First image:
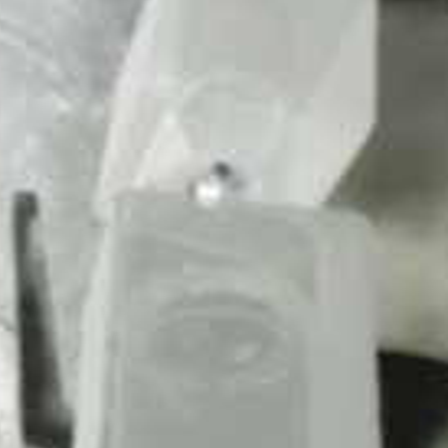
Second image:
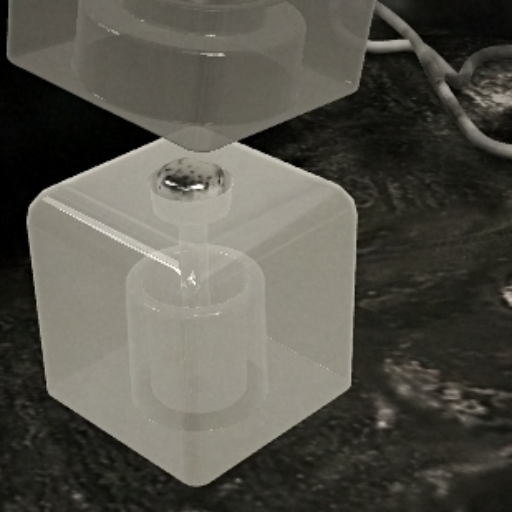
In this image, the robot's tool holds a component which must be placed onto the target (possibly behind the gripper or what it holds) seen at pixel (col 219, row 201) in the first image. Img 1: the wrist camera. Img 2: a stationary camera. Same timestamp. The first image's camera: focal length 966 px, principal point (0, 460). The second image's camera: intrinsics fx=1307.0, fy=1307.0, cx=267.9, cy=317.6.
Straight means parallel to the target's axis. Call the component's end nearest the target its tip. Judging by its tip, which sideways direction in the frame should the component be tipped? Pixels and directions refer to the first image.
Right
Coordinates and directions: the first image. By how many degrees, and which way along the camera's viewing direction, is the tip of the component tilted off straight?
7.2° toward the camera
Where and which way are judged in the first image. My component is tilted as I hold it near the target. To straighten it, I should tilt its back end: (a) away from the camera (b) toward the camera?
b
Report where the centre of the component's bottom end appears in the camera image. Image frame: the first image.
(212, 267)
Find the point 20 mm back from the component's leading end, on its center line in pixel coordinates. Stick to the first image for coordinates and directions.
(210, 355)
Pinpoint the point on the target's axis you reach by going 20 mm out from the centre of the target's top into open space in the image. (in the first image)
(211, 275)
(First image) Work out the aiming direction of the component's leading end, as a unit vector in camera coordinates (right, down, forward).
[0.09, -0.93, 0.36]
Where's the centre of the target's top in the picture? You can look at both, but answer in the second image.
(190, 166)
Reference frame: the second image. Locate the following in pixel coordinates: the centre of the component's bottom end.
(186, 75)
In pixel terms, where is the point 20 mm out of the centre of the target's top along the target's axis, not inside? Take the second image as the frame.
(186, 66)
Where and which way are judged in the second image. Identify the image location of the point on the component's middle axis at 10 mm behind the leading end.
(192, 23)
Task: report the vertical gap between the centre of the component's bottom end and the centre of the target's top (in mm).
18 mm
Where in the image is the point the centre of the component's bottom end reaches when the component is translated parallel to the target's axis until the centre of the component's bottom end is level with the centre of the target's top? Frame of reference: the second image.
(190, 166)
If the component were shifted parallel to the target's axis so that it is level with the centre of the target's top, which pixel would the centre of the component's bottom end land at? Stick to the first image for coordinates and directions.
(219, 201)
